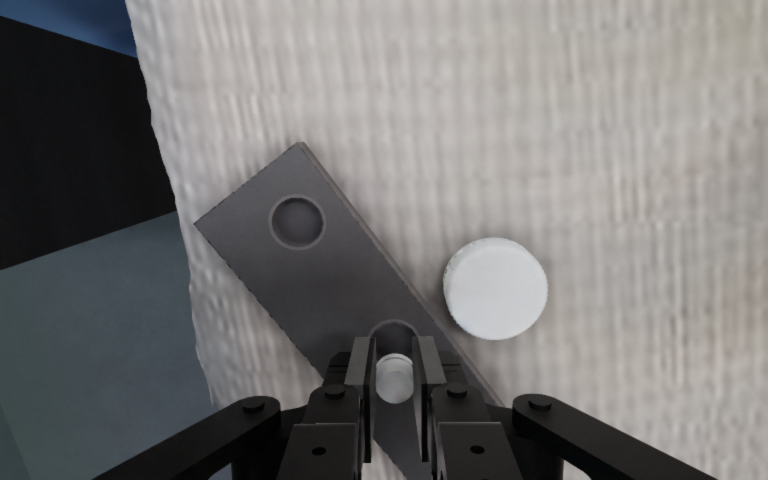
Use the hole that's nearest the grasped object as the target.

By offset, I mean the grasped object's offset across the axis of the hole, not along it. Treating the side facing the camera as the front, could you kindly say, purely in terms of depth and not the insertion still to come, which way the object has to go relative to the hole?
Toward the front
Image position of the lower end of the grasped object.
x=395, y=371
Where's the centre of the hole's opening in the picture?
x=393, y=344
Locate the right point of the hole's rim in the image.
x=418, y=344
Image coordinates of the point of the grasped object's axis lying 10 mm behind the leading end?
x=395, y=387
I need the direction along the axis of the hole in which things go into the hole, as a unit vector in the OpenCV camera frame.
[0.02, -0.21, 0.98]
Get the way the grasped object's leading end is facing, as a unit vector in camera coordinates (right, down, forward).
[0.02, -0.22, 0.97]
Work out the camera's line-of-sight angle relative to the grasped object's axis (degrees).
29 degrees
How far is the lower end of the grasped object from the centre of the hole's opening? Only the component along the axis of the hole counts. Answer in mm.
15.9 mm
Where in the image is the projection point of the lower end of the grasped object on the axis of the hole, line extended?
x=393, y=364
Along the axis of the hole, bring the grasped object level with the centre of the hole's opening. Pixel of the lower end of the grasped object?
x=394, y=351
